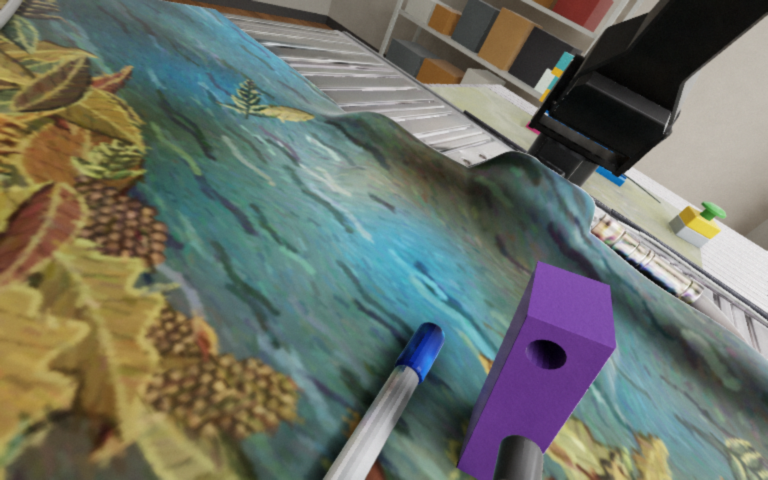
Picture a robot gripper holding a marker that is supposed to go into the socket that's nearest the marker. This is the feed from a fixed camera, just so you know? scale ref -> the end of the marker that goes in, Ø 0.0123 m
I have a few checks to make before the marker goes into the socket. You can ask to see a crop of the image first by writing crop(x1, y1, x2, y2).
crop(450, 260, 670, 480)
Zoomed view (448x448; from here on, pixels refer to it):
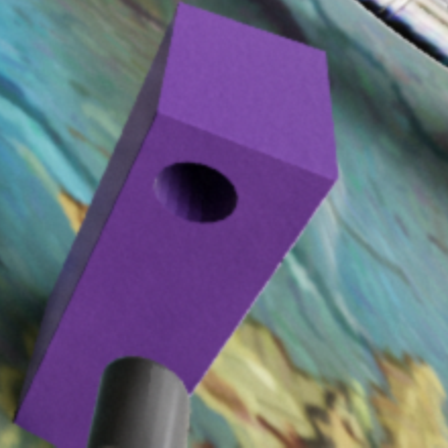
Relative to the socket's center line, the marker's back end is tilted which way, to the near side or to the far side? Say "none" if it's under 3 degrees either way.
none
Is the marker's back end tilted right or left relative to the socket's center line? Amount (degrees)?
0 degrees
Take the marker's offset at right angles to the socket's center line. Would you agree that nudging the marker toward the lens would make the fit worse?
No
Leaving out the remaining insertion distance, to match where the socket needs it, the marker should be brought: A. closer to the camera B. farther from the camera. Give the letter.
A
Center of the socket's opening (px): [194, 193]
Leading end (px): [146, 379]
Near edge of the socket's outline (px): [199, 163]
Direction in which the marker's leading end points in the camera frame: [0.42, -0.42, 0.80]
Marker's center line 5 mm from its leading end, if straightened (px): [141, 411]
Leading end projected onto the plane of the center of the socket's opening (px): [170, 219]
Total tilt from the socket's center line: 1 degree
